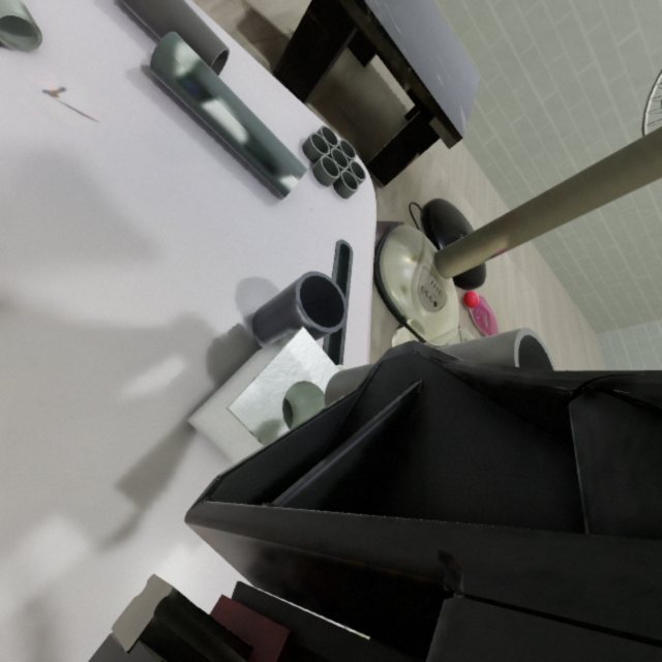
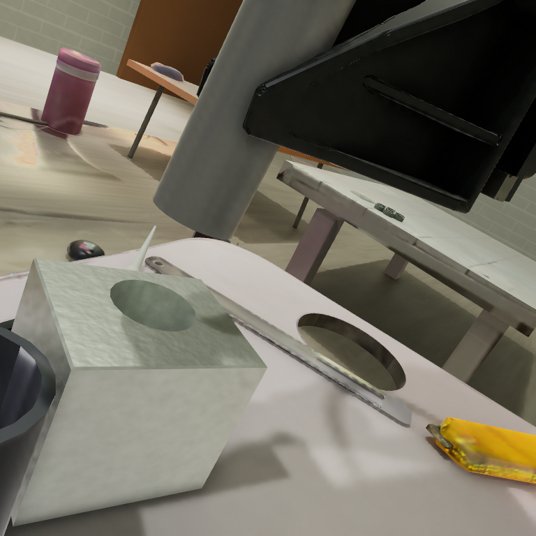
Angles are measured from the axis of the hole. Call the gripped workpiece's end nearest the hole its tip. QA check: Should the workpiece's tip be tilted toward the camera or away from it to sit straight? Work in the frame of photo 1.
The tip should be tilted 3° toward the camera.

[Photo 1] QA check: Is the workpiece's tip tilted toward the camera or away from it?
The tip is tilted 3° away from the camera.

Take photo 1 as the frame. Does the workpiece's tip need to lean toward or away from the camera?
It needs to lean toward the camera.

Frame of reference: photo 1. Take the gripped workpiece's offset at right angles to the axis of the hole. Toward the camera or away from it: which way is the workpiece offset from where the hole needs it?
Toward

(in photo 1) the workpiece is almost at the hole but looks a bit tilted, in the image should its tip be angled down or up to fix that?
its tip should be angled down.
